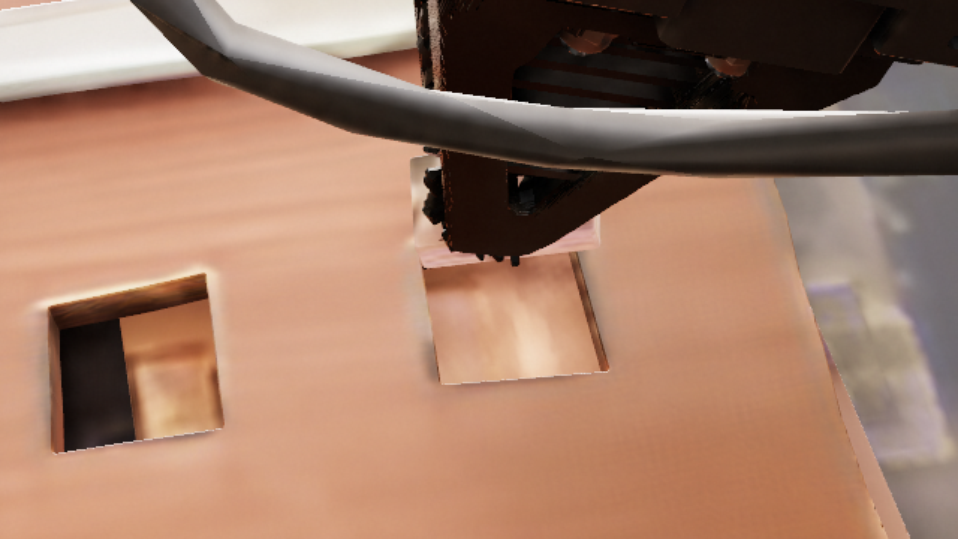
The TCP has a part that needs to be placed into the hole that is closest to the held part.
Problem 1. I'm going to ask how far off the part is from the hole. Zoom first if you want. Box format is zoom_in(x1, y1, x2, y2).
zoom_in(220, 30, 650, 460)
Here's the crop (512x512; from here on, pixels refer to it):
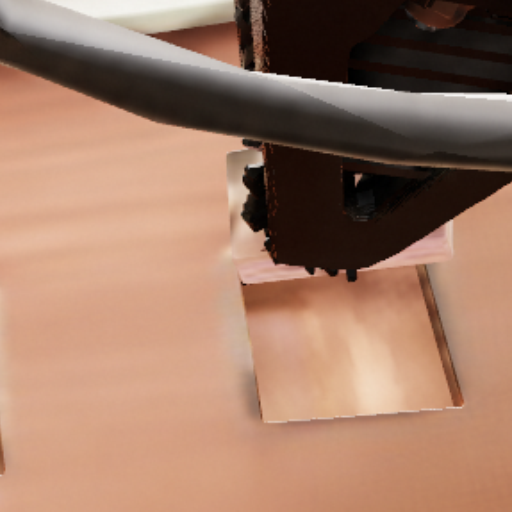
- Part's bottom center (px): (343, 217)
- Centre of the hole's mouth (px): (342, 324)
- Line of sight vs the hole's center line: 34 deg
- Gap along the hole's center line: 28.5 mm
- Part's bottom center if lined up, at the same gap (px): (338, 217)
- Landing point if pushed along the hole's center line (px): (346, 325)
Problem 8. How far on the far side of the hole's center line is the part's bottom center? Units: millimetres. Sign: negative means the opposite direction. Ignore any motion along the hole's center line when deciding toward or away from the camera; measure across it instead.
-0.1
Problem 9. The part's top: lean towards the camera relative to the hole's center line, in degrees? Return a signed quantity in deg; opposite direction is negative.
-1
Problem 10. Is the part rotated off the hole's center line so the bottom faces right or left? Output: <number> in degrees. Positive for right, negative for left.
12
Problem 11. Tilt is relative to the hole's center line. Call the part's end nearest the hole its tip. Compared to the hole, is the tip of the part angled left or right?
Right.
